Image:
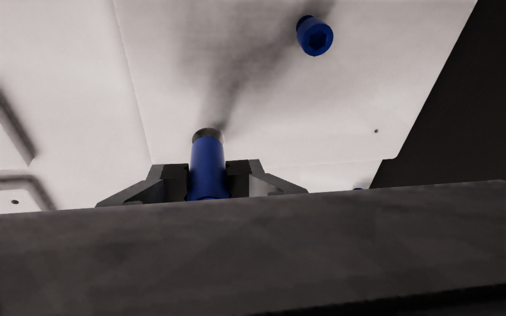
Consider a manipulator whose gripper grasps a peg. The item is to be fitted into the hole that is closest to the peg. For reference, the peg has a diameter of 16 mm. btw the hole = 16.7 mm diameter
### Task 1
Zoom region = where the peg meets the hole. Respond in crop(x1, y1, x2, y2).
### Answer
crop(130, 100, 290, 260)
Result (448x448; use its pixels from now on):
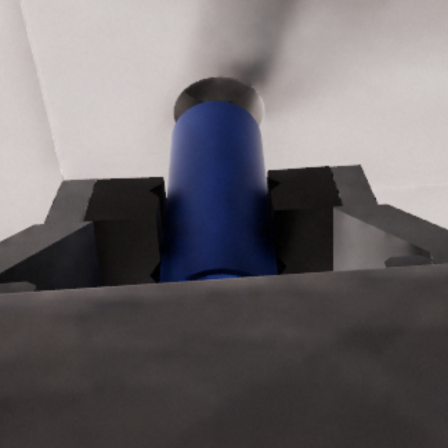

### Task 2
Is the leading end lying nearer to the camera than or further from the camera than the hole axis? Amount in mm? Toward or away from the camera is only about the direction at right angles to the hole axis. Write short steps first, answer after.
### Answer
Leading end at [216, 139], hole at [219, 113]
Gap along the axis ≈ 9.5 mm
Pushed straight in, it lands at [214, 106]
Its miss has a component of 6.6 px nearer to the camera
Scale that way ≈ 4.13 px/mm
Offset = 6.6 / 4.13 = 1.6 mm
=> 1.6 mm nearer

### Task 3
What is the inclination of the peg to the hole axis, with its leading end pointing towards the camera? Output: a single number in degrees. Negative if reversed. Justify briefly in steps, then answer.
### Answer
Leading end at [216, 139]
30 mm back along its center line: [218, 235]
If it were straight, that would be at [224, 267]
The difference has a component of 28.5 px nearer to the camera
At about 4.39 px/mm, that's 28.5 / 4.39 = 6.5 mm
Its tail end leans asin(6.5 / 30) = 13° that way, so its leading end points further from the camera
=> -13

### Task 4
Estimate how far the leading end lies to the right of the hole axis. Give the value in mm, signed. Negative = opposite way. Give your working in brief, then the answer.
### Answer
Leading end at [216, 139], hole at [219, 113]
Gap along the axis ≈ 9.5 mm
Pushed straight in, it lands at [214, 106]
Its miss has a component of 4.3 px to the left
Scale that way ≈ 5.35 px/mm
Offset = 4.3 / 5.35 = 0.8 mm
=> -0.8

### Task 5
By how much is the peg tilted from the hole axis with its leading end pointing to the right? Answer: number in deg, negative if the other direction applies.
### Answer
1
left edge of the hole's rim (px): [174, 115]
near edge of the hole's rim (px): [217, 77]
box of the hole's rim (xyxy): [174, 77, 263, 146]
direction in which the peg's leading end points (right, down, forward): [-0.14, -0.50, 0.85]
